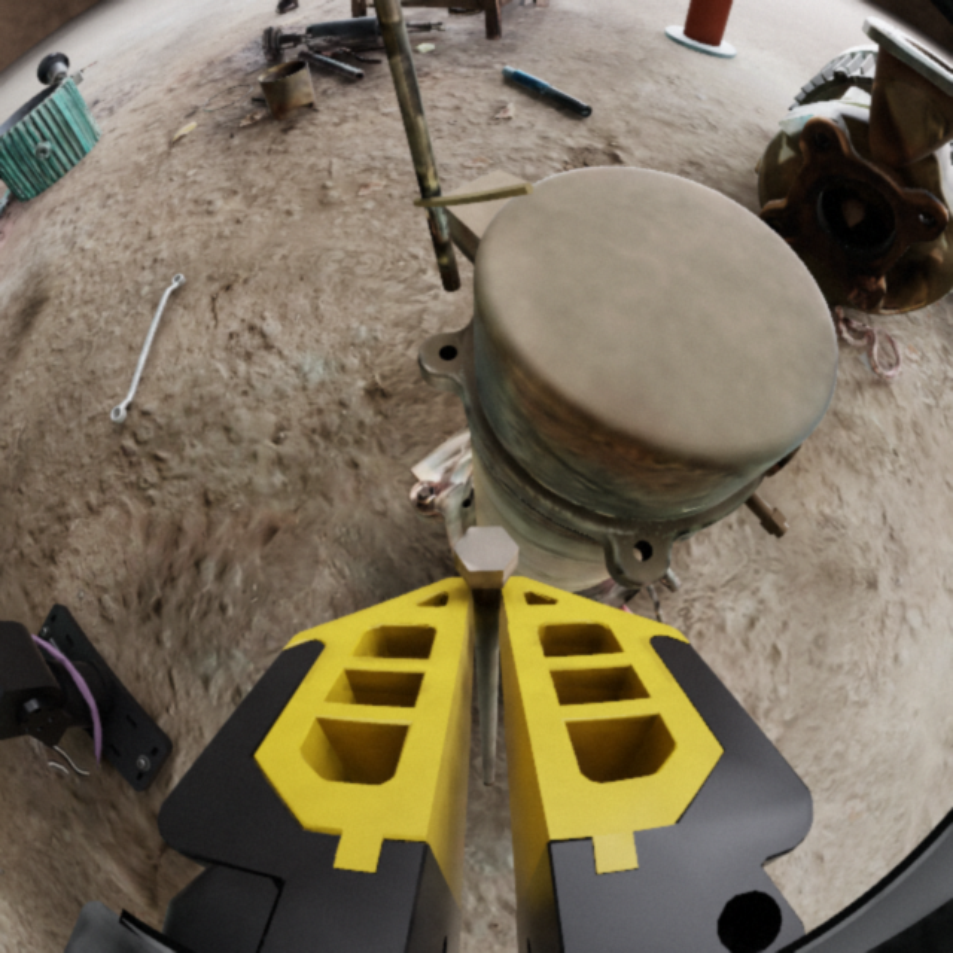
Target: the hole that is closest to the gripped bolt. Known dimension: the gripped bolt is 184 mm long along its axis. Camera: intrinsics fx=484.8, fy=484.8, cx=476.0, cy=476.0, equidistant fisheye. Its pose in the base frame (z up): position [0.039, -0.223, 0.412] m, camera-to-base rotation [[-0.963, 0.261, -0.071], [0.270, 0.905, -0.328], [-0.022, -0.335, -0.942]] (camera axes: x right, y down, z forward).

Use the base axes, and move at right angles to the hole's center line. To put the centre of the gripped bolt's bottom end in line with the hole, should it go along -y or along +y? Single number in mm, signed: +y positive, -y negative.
5.5

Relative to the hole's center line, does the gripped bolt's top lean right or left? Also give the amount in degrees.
left, 5°

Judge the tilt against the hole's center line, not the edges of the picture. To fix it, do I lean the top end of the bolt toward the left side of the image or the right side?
Right side

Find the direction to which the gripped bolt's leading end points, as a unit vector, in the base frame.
[-0.06, 0.21, -0.98]

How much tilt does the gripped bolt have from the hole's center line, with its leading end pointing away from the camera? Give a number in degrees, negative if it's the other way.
-11

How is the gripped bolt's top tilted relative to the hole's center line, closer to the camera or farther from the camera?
farther

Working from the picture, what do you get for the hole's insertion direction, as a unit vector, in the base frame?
[0.00, 0.00, -1.00]

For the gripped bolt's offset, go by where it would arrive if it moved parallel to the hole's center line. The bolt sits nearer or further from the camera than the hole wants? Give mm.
Further, 6.1 mm.
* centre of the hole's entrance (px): x=448, y=352
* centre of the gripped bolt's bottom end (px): x=452, y=287
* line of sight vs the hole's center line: 34°
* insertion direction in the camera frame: [0.02, 0.34, 0.94]
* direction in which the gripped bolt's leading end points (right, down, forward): [0.13, 0.50, 0.86]

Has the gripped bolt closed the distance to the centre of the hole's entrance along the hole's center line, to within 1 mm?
no
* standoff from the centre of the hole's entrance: 24.2 mm
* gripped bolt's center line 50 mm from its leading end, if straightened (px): x=438, y=136
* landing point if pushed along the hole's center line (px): x=457, y=336
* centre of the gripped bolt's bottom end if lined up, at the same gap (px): x=441, y=304
